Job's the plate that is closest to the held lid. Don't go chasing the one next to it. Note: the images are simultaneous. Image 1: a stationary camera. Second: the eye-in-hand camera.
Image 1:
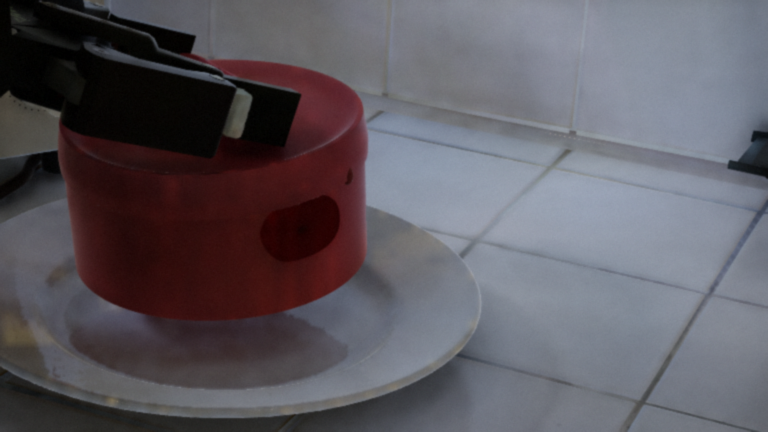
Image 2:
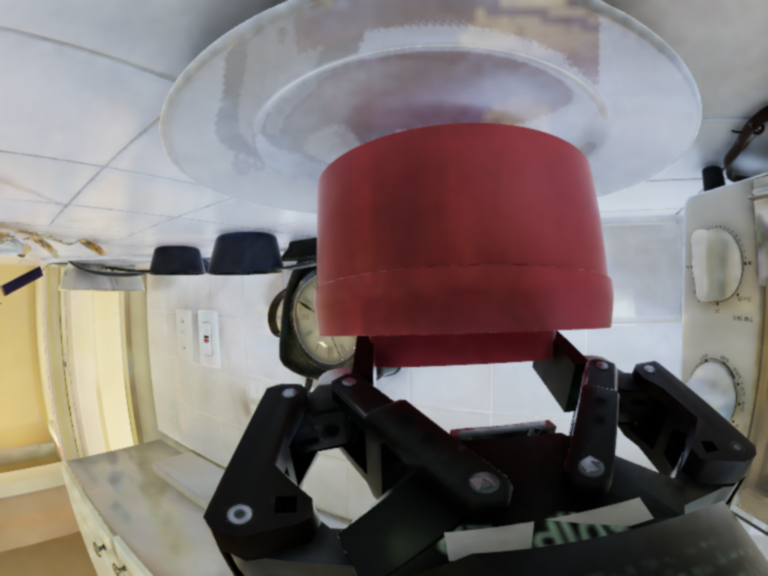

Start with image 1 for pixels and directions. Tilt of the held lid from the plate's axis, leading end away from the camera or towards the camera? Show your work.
Leading end at [222, 250]
30 mm back along its center line: [218, 183]
If it were straight, that would be at [224, 182]
The difference has a component of 1.3 px towards the camera
At about 0.95 px/mm, that's 1.3 / 0.95 = 1.4 mm
Its rear end leans asin(1.4 / 30) = 3° that way, so its leading end points away from the camera
So: away
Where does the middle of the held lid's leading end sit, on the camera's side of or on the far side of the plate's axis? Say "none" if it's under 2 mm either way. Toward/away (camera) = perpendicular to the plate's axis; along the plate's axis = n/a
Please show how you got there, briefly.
Image 1: leading end at [222, 250], plate at [216, 280]
Image 2: leading end at [455, 190], plate at [432, 168]
Let g be the gap along the axis, d the offset away from image 1's camera, and s the offset to the right in image 1
s ≈ 2.0 mm
In image 1 it looks 12.4 mm out along the axis: 0.9 g + 0.43 d = 12.4
In image 2 it looks 9.1 mm across the axis (right is positive): 0.78 d - 0.63 s = 9.1
Solving: g = 7.4 mm, d = 13.3 mm
So: far side
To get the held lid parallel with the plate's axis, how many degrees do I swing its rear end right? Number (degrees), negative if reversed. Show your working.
Leading end at [222, 250]
30 mm back along its center line: [218, 183]
If it were straight, that would be at [224, 182]
The difference has a component of 6.5 px left
At about 2.52 px/mm, that's 6.5 / 2.52 = 2.6 mm
Its rear end leans asin(2.6 / 30) = 5° that way, so its leading end points right
So: 5
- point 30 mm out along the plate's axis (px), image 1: [218, 212]
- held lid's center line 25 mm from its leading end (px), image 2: [458, 246]
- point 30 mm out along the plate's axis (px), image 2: [435, 239]
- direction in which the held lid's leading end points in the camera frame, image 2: [-0.02, -0.99, 0.11]
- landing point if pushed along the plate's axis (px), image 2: [454, 174]
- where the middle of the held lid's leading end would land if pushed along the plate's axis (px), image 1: [222, 266]
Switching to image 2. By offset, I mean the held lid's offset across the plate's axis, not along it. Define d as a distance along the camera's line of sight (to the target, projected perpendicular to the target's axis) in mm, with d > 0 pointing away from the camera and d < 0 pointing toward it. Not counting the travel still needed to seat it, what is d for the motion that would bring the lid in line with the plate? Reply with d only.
-10.2
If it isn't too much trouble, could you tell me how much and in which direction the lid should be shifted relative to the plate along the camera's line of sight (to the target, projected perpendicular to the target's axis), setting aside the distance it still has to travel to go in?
10.2 mm toward the camera
